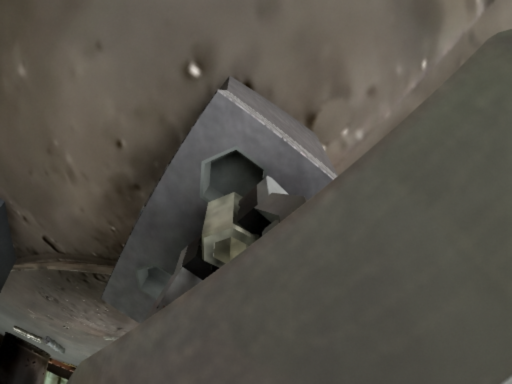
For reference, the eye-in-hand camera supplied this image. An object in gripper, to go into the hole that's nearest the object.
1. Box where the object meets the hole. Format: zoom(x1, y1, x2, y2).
zoom(100, 110, 320, 330)
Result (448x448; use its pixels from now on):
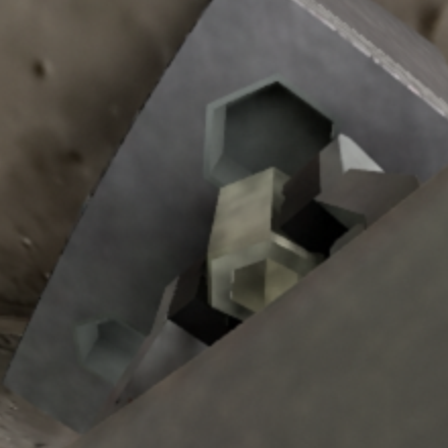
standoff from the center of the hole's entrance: 2.9 mm
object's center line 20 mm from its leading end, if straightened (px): [254, 268]
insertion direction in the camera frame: [0.05, -0.37, 0.93]
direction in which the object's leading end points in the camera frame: [-0.05, -0.49, 0.87]
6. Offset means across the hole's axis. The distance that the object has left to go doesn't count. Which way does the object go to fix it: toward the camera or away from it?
Toward the camera, 13.2 mm.
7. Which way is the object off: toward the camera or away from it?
Away from the camera, 13.2 mm.
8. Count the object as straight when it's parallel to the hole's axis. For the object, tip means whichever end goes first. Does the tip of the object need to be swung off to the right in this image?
Yes.
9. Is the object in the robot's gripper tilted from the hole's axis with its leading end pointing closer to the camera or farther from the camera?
closer
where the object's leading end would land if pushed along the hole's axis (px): [271, 210]
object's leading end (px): [269, 216]
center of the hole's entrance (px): [269, 149]
